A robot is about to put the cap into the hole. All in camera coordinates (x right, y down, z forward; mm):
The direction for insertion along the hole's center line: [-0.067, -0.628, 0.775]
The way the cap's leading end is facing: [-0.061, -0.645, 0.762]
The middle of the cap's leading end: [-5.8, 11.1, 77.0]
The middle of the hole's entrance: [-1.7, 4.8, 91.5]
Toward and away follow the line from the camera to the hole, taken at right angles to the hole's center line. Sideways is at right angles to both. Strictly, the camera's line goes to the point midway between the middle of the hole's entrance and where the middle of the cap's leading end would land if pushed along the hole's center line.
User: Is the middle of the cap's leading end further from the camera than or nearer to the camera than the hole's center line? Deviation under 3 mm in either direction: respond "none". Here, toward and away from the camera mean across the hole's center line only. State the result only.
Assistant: Nearer
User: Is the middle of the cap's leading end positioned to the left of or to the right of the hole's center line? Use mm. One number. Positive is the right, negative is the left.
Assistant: -5.1
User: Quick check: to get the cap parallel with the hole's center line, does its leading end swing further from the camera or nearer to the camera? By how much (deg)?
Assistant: Further, 1.2°
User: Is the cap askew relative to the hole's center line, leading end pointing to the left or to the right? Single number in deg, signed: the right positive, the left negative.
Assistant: 0.3
